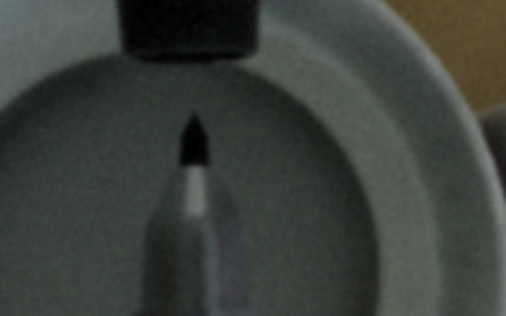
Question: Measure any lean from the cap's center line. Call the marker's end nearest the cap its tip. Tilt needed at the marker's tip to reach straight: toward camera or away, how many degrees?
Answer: Toward, 7°

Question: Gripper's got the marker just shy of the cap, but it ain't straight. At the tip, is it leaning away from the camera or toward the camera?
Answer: Away

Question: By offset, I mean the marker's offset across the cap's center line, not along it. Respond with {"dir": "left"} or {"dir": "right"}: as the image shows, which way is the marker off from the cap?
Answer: {"dir": "right"}

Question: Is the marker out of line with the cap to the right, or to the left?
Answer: right

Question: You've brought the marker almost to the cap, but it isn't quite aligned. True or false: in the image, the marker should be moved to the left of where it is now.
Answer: True
